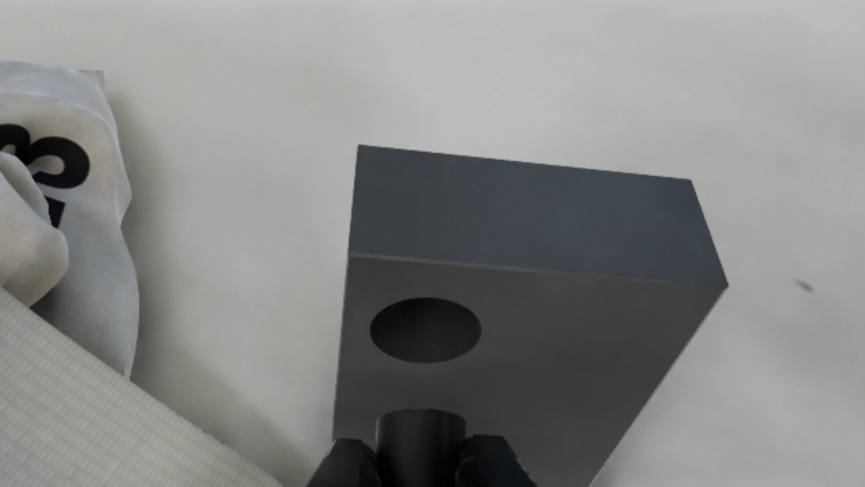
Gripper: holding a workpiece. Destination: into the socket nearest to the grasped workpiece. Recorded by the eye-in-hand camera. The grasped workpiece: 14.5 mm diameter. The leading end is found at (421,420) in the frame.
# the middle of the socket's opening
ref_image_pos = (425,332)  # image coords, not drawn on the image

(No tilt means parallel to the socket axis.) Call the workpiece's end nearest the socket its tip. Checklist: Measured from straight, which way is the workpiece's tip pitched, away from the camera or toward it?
The tip is pitched 14° toward the camera.
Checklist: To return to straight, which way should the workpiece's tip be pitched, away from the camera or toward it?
The tip should be pitched 14° away from the camera.
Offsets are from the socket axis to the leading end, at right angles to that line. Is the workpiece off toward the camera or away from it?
away
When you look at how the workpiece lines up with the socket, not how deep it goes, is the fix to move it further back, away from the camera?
No
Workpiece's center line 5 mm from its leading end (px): (421,452)
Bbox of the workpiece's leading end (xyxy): [376, 407, 466, 431]
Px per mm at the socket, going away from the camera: 3.4
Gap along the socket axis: 15.5 mm
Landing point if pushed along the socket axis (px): (422,341)
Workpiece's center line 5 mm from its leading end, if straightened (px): (421,449)
